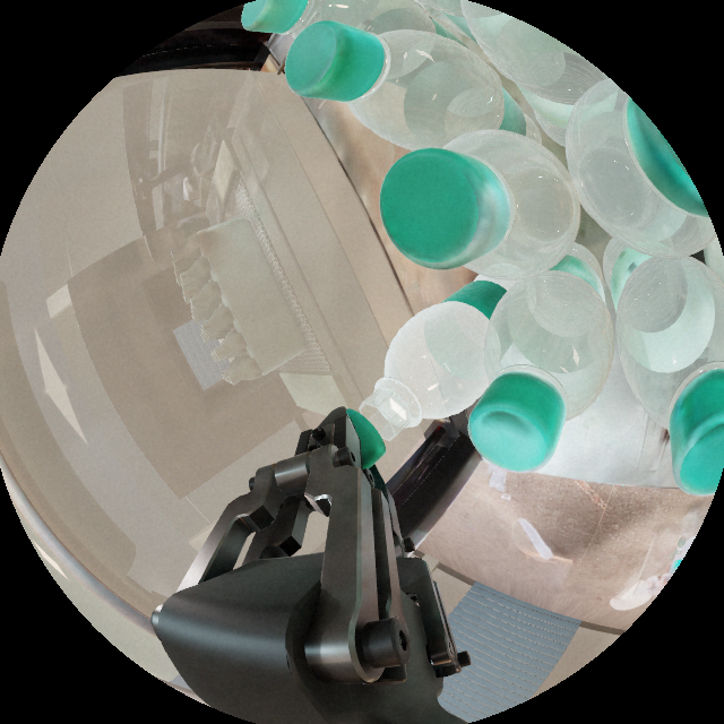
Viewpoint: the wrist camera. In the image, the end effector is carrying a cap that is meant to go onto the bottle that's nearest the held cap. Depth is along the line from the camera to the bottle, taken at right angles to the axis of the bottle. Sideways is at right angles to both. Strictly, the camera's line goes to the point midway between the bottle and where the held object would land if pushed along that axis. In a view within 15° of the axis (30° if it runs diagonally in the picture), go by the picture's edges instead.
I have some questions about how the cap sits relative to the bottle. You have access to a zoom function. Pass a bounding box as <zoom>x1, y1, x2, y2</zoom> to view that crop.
<zoom>300, 370, 420, 490</zoom>
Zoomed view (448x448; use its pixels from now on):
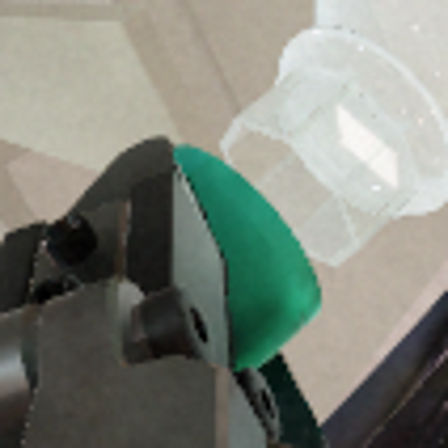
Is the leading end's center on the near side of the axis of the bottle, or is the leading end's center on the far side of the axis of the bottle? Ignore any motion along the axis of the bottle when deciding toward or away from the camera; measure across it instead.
far side
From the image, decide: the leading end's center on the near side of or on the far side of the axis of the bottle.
far side
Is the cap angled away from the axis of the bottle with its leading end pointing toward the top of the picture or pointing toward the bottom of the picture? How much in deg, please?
down, 0.9°
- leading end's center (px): (242, 233)
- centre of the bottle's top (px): (286, 194)
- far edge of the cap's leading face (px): (216, 255)
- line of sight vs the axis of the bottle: 64.6°
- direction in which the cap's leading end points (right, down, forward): [0.72, -0.49, 0.49]
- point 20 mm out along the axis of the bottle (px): (178, 288)
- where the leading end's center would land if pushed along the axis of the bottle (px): (269, 209)
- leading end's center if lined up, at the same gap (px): (258, 219)
